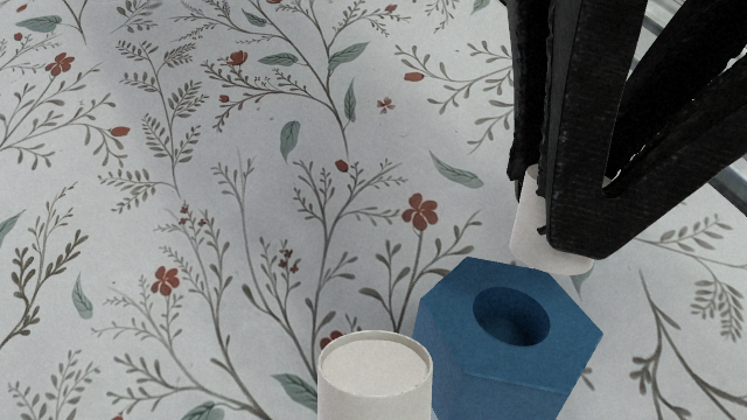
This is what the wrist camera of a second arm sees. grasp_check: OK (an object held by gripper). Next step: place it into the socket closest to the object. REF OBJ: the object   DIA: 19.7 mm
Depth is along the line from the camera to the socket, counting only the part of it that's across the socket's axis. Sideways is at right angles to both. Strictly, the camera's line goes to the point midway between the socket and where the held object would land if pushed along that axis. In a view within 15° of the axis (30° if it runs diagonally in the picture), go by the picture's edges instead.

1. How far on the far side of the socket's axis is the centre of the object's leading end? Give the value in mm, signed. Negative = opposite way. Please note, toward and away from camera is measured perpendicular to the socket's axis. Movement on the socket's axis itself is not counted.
5
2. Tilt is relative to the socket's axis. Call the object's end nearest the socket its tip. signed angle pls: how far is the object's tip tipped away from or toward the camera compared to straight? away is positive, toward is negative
-9°
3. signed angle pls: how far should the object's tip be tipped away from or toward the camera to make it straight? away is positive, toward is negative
+9°
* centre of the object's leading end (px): (549,253)
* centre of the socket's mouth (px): (511,314)
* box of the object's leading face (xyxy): [509, 234, 592, 275]
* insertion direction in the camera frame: [-0.09, 0.81, 0.58]
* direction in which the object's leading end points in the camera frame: [-0.07, 0.90, 0.43]
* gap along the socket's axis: 20 mm
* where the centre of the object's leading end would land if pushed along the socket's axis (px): (527,308)
